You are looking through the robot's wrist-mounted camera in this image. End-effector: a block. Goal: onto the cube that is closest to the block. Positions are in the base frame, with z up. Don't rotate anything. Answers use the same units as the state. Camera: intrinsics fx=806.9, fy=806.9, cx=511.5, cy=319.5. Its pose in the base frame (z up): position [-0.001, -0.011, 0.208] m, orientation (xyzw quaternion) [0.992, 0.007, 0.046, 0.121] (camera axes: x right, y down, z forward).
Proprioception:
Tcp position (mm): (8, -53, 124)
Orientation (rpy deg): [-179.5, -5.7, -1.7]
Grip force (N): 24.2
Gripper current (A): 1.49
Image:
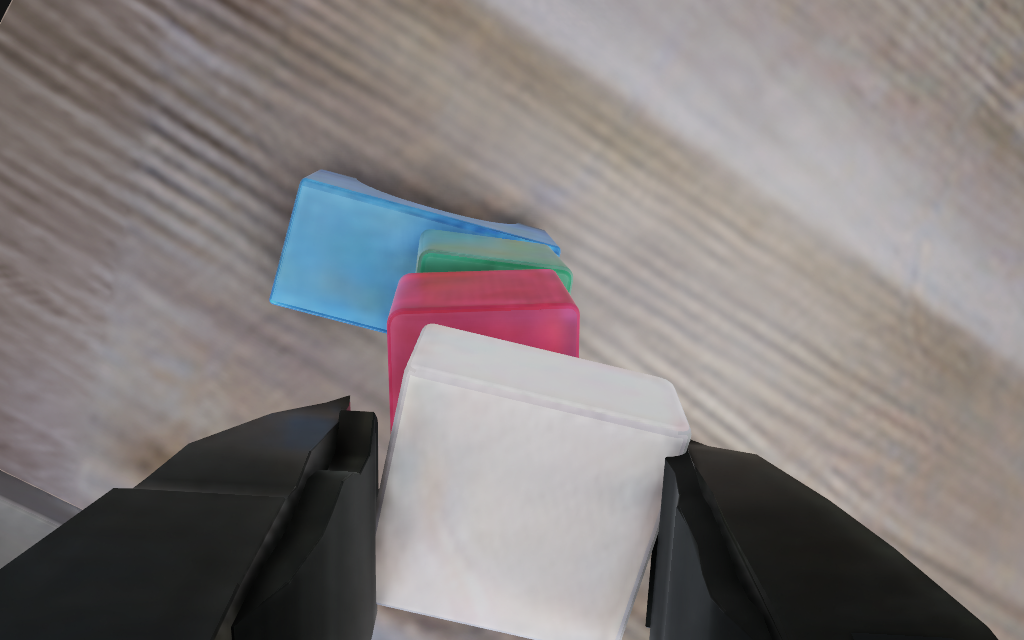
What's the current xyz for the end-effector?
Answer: (8, -53, 124)
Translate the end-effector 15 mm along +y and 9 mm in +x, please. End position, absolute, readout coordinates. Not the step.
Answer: (17, -38, 124)
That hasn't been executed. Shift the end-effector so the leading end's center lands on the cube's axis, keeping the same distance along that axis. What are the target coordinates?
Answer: (5, -55, 124)
